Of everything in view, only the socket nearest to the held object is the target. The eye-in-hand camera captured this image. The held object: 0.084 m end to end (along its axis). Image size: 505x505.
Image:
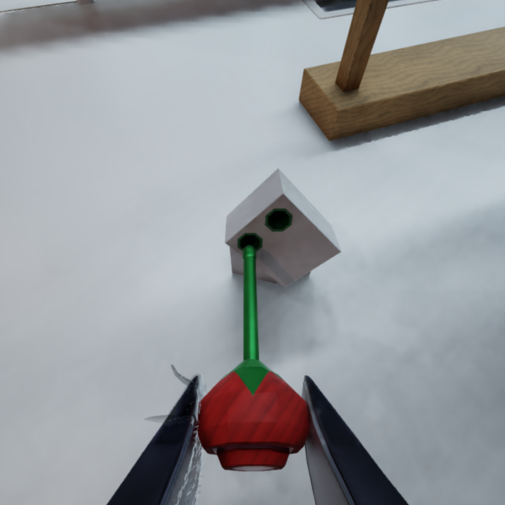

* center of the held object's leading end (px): (249, 246)
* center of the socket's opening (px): (250, 243)
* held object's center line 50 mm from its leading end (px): (251, 348)
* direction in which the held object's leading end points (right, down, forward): [-0.01, -0.78, 0.62]
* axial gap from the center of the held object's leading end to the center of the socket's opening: 4.5 mm
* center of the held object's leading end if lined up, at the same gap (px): (250, 249)
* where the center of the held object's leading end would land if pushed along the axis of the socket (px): (249, 240)
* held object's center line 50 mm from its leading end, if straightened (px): (252, 343)
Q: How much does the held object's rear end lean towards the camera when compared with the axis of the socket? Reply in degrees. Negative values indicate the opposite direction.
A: -4.6
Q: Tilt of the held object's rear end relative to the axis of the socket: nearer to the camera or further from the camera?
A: further
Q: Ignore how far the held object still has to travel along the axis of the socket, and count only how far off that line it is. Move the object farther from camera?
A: Yes
